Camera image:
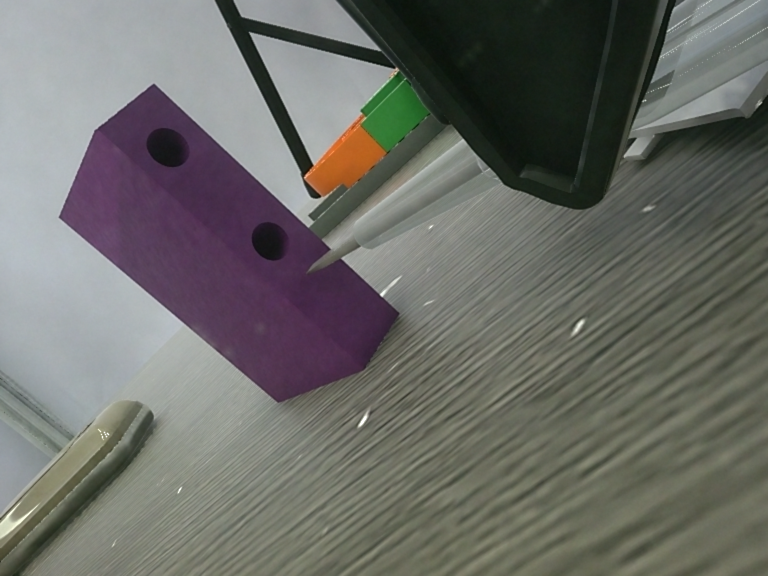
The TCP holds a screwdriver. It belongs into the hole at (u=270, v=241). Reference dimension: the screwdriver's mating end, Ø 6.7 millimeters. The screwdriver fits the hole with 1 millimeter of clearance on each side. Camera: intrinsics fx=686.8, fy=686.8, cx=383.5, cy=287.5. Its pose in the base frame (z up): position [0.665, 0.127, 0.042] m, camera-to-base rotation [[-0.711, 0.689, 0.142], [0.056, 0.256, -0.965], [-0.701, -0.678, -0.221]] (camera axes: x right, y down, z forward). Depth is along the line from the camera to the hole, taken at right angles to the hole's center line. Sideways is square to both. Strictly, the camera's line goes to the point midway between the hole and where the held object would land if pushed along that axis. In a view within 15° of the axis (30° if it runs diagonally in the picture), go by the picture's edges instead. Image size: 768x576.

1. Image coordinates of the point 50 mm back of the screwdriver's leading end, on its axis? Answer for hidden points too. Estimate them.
[458, 176]

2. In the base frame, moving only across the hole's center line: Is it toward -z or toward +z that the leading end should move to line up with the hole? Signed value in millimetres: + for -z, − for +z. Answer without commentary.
-9.8

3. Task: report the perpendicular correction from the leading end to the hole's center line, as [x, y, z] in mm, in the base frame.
[-0.1, -0.1, 9.8]

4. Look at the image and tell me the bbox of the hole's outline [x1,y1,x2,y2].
[251, 222, 289, 260]

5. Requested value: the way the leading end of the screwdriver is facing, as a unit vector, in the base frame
[0.67, -0.74, 0.02]

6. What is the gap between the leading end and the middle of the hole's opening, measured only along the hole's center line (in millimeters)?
2.7 mm

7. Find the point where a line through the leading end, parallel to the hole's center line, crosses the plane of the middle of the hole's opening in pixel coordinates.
[304, 273]

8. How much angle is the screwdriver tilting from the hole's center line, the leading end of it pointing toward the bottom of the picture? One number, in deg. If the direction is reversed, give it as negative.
-1

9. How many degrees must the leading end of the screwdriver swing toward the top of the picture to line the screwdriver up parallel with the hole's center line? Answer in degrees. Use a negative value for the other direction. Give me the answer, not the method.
-1

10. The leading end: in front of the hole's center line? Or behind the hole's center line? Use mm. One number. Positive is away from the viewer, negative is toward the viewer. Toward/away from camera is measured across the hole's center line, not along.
1.6

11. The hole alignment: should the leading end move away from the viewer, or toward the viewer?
toward

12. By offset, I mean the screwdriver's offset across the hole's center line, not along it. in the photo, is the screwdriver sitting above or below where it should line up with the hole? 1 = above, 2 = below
2

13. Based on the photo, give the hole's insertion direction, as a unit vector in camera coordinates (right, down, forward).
[-0.53, 0.29, 0.80]

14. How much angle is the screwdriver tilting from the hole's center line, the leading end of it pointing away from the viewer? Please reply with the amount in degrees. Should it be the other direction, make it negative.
1

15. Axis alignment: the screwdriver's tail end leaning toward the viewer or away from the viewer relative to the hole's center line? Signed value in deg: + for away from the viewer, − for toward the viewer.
-1

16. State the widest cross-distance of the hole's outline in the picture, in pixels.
42 px

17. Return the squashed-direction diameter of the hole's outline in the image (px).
35 px

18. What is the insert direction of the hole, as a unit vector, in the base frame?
[0.69, -0.72, 0.00]
